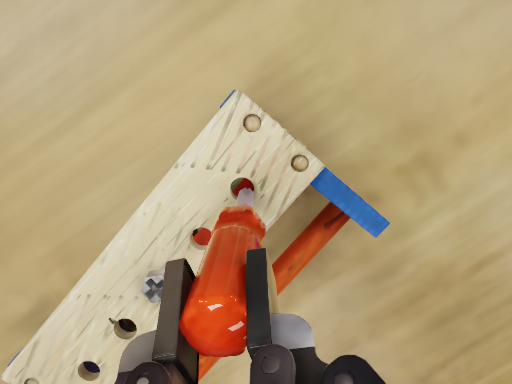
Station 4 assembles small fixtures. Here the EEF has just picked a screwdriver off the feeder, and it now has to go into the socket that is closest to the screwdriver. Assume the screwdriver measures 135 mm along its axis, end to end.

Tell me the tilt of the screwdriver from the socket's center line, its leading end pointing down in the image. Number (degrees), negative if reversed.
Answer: -8
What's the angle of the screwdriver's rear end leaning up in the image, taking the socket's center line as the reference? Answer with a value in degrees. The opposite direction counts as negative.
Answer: -8
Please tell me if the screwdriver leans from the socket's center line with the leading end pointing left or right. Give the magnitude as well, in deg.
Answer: Right, 2°
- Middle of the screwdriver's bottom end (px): x=247, y=190
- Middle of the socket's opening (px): x=242, y=189
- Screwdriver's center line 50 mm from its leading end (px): x=240, y=223
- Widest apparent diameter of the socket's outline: 24 px
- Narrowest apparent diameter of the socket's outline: 23 px
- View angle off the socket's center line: 11°
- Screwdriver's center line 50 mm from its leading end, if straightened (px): x=244, y=210
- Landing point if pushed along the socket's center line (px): x=247, y=190
